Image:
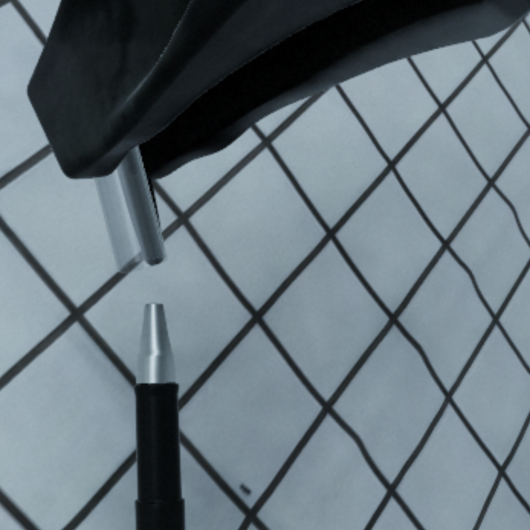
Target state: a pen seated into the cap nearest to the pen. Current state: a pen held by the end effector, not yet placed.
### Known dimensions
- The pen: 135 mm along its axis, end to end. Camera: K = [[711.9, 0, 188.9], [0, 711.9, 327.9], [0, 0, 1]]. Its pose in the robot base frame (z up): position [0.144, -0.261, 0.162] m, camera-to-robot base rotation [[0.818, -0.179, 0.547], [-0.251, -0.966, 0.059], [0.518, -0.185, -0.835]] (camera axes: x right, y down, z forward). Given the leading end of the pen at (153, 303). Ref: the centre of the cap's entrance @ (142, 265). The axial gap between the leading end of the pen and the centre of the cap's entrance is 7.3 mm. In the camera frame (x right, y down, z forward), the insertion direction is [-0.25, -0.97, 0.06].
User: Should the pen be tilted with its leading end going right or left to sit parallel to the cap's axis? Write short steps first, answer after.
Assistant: Leading end at (153, 303)
30 mm back along its center line: (158, 462)
If it were straight, that would be at (193, 457)
The difference has a component of 35.4 px left
At about 5.34 px/mm, that's 35.4 / 5.34 = 6.6 mm
Its rear end leans asin(6.6 / 30) = 13° that way, so its leading end points right
So: left

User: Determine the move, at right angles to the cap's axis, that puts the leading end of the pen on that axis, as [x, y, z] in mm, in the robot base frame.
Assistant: [-1.4, 0.0, 1.9]

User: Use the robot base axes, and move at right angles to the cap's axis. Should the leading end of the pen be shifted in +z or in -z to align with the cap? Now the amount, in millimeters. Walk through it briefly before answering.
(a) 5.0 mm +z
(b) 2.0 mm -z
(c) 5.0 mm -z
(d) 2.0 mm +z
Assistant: Move right ≈ -0.2 mm, along [0.86, 0.00, 0.51]
Move away from the camera ≈ -2.4 mm, along [0.51, -0.01, -0.86]
z: -0.2 × 0.51 + -2.4 × -0.86 = 2.0 mm
So: d

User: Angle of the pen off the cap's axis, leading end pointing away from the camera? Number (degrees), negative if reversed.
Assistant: 1

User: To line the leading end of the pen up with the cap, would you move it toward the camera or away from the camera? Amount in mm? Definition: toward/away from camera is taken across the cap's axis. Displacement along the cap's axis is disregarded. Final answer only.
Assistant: toward, 2.4 mm

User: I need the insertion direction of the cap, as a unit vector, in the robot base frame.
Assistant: [0.00, 1.00, -0.01]

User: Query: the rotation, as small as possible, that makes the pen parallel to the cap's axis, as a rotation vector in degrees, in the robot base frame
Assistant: [-6, 0, 11]
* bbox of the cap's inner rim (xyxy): [119, 257, 165, 272]
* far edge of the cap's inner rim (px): (143, 268)
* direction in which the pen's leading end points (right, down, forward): [-0.03, -1.00, 0.09]
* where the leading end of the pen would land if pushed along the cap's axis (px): (144, 266)
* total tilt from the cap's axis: 13°
